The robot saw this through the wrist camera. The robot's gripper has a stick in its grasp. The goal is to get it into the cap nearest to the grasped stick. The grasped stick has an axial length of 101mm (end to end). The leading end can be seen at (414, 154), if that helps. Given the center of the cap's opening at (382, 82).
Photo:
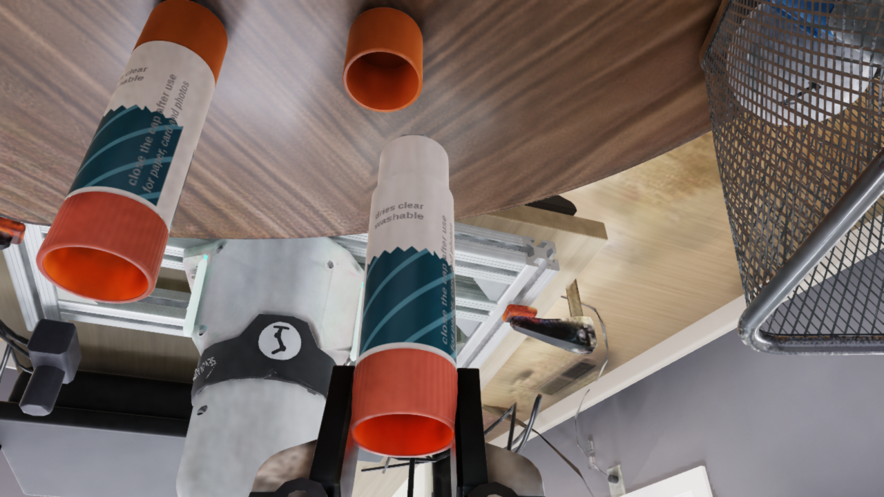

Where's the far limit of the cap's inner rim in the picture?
(382, 110)
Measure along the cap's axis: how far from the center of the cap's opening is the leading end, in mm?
12.4 mm
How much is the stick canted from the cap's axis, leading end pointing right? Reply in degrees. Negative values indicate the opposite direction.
+1
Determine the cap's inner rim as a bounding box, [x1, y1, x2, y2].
[346, 51, 418, 109]
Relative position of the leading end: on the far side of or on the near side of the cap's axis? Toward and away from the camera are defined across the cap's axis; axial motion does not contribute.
Far side
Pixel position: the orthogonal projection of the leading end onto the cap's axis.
(380, 107)
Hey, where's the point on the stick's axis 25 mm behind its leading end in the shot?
(412, 206)
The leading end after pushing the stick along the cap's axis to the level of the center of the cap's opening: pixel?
(415, 129)
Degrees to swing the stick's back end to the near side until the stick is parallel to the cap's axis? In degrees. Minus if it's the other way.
-4
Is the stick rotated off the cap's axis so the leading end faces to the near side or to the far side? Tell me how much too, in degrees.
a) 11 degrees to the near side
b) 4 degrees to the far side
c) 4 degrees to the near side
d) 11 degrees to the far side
b
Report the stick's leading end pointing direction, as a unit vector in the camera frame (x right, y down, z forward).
[0.00, -0.77, 0.64]
